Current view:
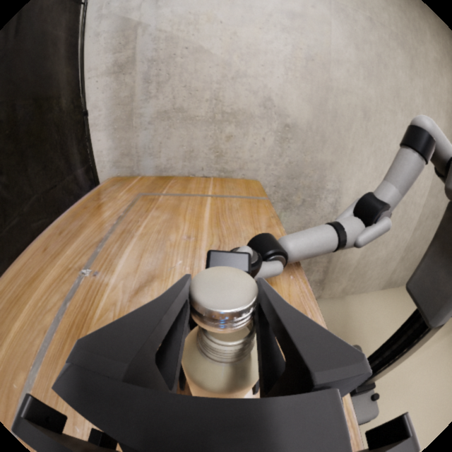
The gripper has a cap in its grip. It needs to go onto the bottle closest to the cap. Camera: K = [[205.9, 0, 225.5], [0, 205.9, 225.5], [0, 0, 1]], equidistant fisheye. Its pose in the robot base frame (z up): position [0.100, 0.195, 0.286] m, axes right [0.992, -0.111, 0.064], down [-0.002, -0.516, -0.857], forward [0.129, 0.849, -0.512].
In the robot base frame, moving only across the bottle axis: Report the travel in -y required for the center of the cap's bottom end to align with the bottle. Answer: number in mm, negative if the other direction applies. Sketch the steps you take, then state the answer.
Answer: Move right ≈ 4.3 mm, along [0.98, -0.20, 0.00]
Move away from the camera ≈ -5.9 mm, along [0.20, 0.98, 0.00]
y: 4.3 × -0.2 + -5.9 × 0.98 = -6.6 mm
Final answer: 6.6
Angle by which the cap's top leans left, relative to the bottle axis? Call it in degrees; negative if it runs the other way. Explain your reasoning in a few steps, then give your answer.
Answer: Bottom at [222, 306]
10 mm back along its center line: [223, 294]
If it were straight, that would be at [223, 296]
The difference has a component of 0.4 px left
At about 1.81 px/mm, that's 0.4 / 1.81 = 0.2 mm
Its top leans asin(0.2 / 10) = 1° that way, so its bottom points right
Final answer: 1
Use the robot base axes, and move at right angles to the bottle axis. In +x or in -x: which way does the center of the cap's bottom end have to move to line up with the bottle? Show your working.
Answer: Move right ≈ 4.3 mm, along [0.98, -0.20, 0.00]
Move away from the camera ≈ -5.9 mm, along [0.20, 0.98, 0.00]
x: 4.3 × 0.98 + -5.9 × 0.2 = 3.0 mm
Final answer: +x
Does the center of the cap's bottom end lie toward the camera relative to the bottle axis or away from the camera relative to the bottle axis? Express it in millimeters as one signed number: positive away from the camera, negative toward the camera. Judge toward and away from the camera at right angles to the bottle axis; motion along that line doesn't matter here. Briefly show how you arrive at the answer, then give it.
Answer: Bottom at [222, 306], bottle at [228, 320]
Gap along the axis ≈ 4.7 mm
Pushed straight on, it lands at [222, 311]
Its miss has a component of 8.0 px away from the camera
Scale that way ≈ 1.35 px/mm
Offset = 8.0 / 1.35 = 5.9 mm
Final answer: 5.9
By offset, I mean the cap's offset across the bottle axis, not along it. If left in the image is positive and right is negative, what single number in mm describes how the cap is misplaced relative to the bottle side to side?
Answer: +4.3 mm
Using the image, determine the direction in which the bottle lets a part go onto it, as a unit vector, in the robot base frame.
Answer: [0.00, 0.00, -1.00]
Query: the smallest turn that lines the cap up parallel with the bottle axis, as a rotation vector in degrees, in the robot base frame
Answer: [5, 0, 0]
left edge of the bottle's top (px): [200, 316]
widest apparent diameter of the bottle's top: 57 px
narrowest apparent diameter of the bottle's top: 46 px
